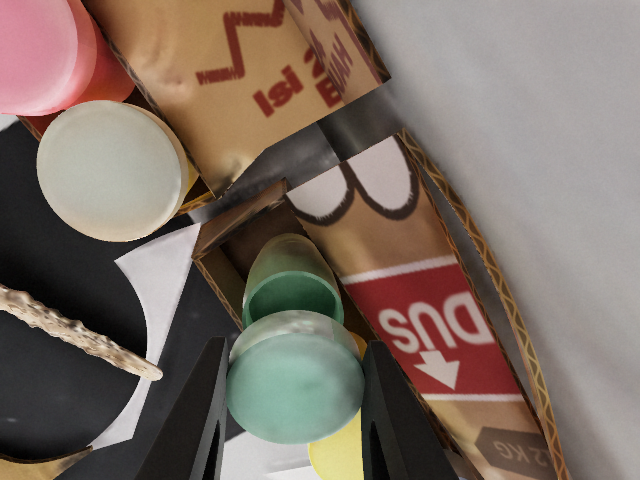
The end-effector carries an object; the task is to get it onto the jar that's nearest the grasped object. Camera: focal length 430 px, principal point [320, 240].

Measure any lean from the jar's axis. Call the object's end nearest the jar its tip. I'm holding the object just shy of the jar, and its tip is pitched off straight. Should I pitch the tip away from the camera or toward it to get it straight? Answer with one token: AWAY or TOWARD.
AWAY

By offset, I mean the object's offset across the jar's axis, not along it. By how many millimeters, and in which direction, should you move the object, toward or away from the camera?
8.0 mm toward the camera

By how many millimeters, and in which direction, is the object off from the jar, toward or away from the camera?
8.0 mm away from the camera
